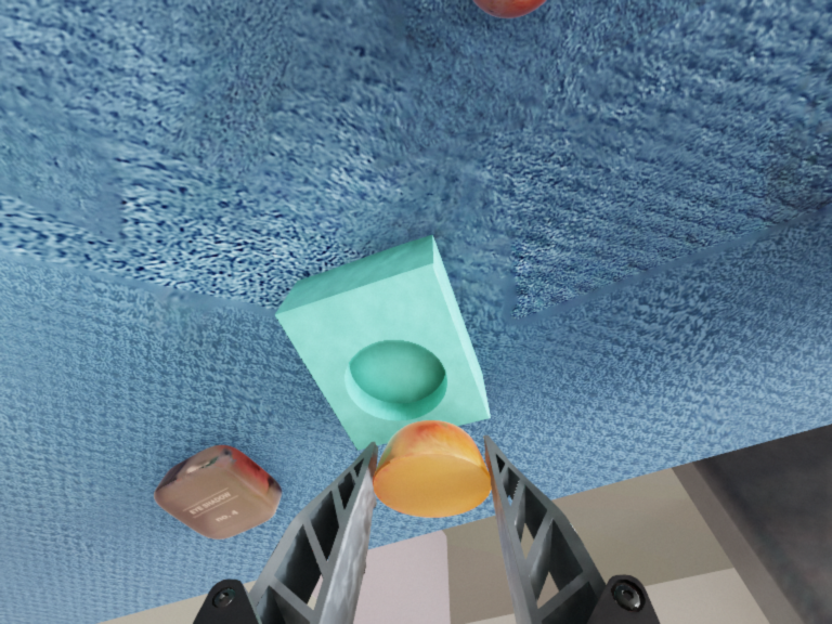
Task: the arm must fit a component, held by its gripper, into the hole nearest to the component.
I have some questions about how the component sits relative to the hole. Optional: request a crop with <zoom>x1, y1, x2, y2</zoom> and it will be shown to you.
<zoom>280, 210, 580, 510</zoom>
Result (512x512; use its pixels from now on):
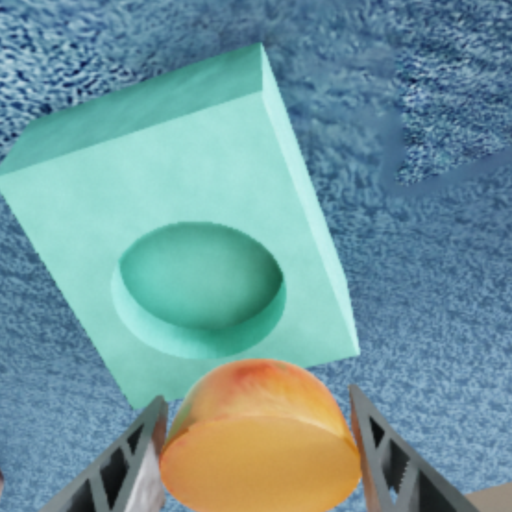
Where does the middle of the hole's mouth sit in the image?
[198, 294]
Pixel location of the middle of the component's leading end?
[258, 401]
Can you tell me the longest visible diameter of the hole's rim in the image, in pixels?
175
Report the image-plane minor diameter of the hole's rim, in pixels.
137
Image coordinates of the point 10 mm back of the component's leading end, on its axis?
[259, 444]
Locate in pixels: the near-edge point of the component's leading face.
[263, 355]
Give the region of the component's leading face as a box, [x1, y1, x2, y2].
[186, 355, 331, 442]
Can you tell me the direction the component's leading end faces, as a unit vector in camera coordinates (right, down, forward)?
[0.02, -0.60, 0.80]
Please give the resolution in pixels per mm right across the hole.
4.6
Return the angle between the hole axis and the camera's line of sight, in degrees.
40
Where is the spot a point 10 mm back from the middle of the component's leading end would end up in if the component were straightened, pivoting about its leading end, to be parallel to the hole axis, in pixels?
[259, 440]
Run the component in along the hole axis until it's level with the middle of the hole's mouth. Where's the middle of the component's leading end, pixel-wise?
[258, 356]
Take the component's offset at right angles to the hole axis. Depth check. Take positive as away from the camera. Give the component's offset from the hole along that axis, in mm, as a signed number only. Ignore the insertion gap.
+17.4
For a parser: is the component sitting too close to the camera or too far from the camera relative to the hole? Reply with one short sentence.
It is too far from the camera.
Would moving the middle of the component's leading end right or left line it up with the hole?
Left
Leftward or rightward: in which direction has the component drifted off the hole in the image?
Rightward
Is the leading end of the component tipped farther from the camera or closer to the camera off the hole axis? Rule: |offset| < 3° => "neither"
Closer
